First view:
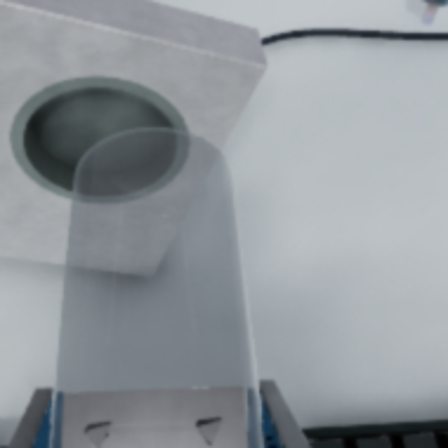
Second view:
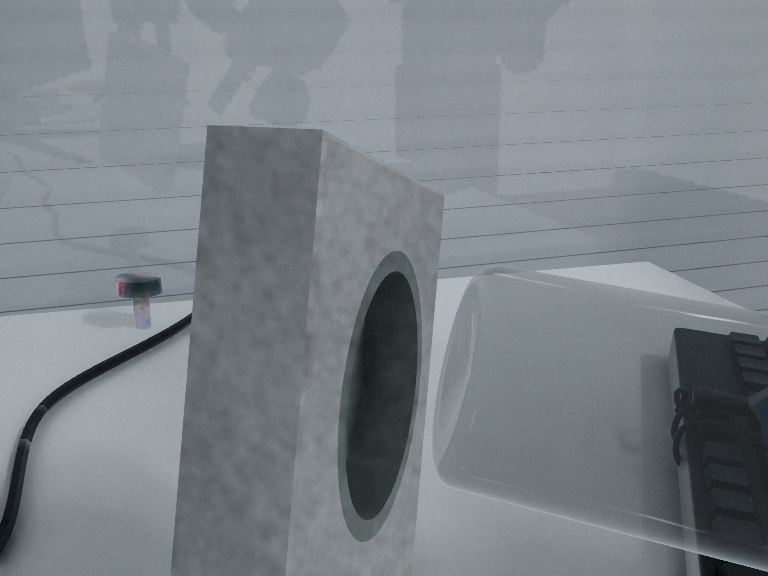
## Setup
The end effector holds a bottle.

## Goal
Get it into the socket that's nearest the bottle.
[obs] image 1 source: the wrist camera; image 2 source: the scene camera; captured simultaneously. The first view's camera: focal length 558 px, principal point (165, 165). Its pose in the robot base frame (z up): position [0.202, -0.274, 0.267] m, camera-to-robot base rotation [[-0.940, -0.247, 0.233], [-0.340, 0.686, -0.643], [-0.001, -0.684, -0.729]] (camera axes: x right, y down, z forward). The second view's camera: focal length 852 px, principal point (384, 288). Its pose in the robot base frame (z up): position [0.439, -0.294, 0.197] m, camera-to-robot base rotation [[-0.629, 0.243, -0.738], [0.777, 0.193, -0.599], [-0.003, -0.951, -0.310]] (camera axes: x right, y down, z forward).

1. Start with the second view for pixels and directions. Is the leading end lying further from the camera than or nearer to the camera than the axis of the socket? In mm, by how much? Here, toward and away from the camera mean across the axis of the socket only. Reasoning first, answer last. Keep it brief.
The second view: leading end at (456, 371), socket at (386, 394)
The first view: leading end at (153, 171), socket at (101, 147)
Let g be the gap along the axis, d the offset away from the second view's camera, and s the offset downward in the second view
s ≈ -8.3 mm
In the second view it looks 18.5 mm out along the axis: 0.97 g + 0.26 d + 0.01 s = 18.5
In the first view it looks 21.3 mm across the axis (right is positive): 0.95 d - 0.31 s = 21.3
Solving: g = 13.9 mm, d = 19.7 mm
So: 19.7 mm further

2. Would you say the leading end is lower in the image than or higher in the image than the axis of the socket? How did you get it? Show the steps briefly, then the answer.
Leading end at (456, 371), socket at (386, 394)
Gap along the axis ≈ 14.0 mm
Pushed straight in, it lands at (408, 365)
Its miss has a component of 30.9 px toward the top of the picture
Scale that way ≈ 3.73 px/mm
Offset = 30.9 / 3.73 = 8.3 mm
So: Higher

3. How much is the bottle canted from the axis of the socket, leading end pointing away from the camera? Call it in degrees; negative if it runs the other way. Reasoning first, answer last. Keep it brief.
If it were straight, the bottle would be seen about 79° from end-on
It's seen about 81° from end-on
Its back end leans 81 - 79 = 2° further from the camera, so its leading end points nearer to the camera
So: -2

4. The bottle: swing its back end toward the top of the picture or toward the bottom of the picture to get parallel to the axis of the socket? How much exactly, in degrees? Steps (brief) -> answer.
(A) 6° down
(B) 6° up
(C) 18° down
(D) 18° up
Leading end at (456, 371)
50 mm back along its center line: (642, 412)
If it were straight, that would be at (645, 393)
The difference has a component of 19.3 px toward the bottom of the picture
At about 3.86 px/mm, that's 19.3 / 3.86 = 5.0 mm
Its back end leans asin(5.0 / 50) = 6° that way, so its leading end points toward the top of the picture
So: B
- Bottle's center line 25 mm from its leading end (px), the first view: (153, 225)
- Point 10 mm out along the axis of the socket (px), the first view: (100, 164)
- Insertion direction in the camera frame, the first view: [-0.04, -0.73, 0.68]
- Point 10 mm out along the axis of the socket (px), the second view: (423, 398)
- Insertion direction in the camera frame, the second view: [-0.96, -0.09, 0.28]
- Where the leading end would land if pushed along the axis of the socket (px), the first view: (152, 147)
